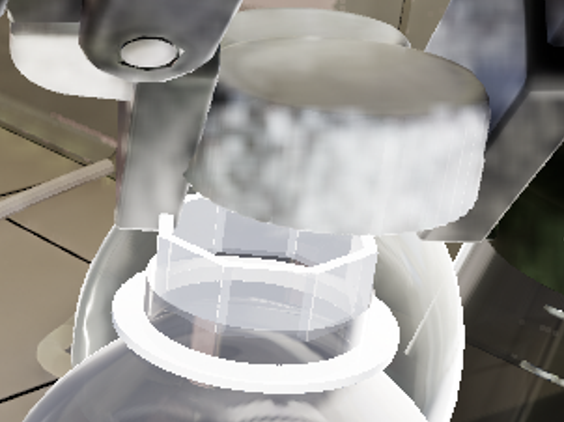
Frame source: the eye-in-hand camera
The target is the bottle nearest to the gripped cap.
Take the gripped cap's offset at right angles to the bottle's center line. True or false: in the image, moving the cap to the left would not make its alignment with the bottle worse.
True
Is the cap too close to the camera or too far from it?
Too close
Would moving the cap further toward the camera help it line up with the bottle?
No
